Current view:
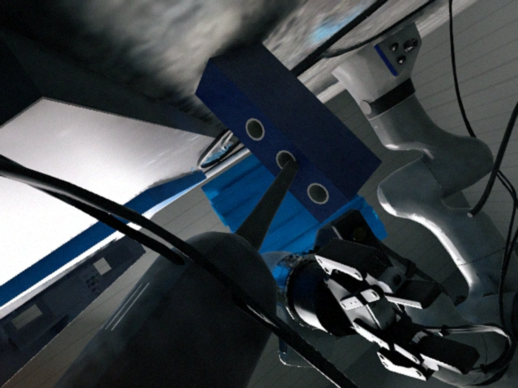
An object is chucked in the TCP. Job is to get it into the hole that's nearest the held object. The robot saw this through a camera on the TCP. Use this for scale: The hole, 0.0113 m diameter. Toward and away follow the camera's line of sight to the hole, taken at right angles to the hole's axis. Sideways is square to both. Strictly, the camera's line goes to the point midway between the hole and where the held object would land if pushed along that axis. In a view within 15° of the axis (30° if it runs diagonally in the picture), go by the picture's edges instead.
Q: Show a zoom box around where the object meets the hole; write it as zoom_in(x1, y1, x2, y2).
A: zoom_in(260, 130, 360, 230)
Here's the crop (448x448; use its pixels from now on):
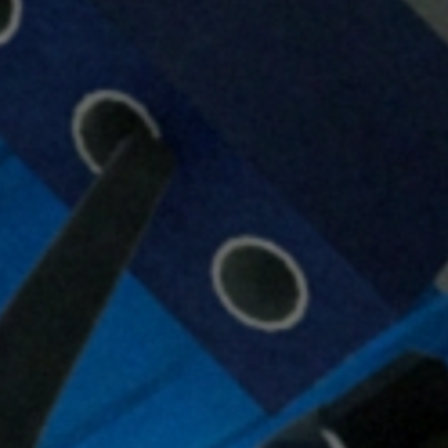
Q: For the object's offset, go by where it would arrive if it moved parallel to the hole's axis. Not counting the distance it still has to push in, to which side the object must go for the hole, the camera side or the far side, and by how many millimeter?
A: To the far side, 5 mm.
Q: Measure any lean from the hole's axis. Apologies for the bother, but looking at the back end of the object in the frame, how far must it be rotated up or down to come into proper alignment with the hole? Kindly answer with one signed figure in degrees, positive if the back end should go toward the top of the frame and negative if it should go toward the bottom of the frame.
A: +14°
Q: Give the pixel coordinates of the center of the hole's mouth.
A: (116, 139)
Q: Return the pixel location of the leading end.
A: (148, 157)
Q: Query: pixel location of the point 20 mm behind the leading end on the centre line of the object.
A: (84, 261)
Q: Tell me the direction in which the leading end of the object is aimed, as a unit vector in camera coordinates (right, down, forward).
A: [0.43, -0.66, 0.61]
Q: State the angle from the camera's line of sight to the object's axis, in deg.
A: 45 degrees
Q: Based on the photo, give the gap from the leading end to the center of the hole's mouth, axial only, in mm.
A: 4 mm
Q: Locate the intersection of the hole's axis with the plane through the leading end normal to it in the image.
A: (102, 150)
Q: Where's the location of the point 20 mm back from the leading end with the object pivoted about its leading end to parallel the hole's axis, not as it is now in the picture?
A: (60, 227)
